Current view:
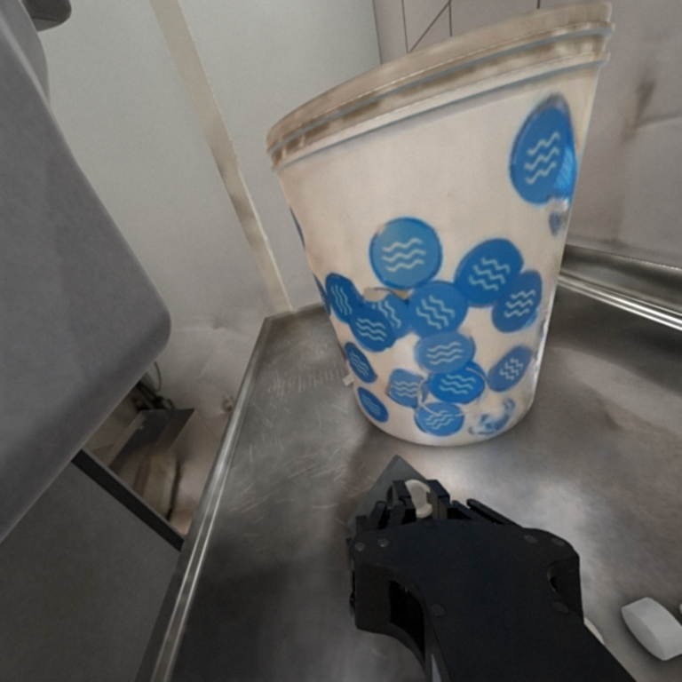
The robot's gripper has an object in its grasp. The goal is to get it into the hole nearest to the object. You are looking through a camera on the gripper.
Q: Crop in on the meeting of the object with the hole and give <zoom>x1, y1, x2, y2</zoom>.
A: <zoom>350, 450, 450, 550</zoom>
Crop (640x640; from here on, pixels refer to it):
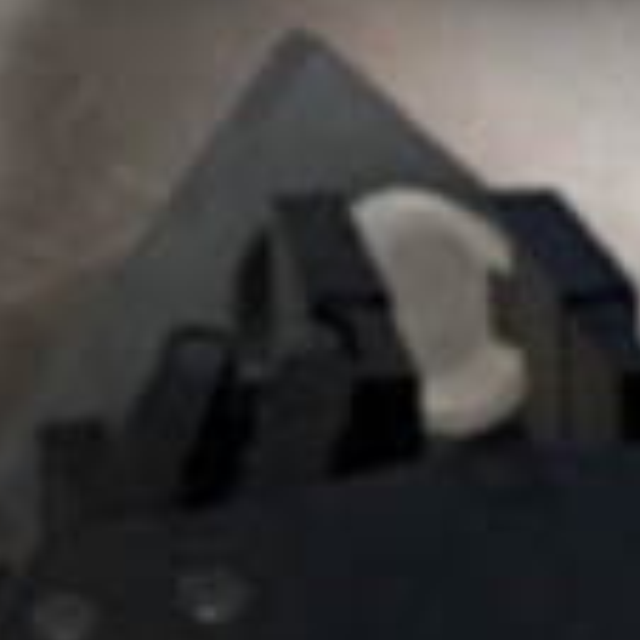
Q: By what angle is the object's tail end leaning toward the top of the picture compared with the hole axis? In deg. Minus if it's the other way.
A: 1
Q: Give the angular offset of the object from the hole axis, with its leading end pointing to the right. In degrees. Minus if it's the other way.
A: 1
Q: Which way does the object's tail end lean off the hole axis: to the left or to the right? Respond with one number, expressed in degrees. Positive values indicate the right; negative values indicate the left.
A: -1
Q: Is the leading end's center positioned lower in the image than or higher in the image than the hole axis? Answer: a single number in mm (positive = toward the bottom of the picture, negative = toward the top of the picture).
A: -4.2
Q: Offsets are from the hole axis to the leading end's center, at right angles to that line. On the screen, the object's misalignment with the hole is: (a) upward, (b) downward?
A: (a) upward
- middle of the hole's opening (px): (319, 308)
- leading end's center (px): (408, 291)
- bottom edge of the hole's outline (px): (325, 411)
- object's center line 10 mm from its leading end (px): (432, 310)
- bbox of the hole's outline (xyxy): [231, 209, 407, 410]
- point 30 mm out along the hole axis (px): (387, 378)
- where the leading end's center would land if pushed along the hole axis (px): (375, 264)
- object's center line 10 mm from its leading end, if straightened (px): (434, 312)
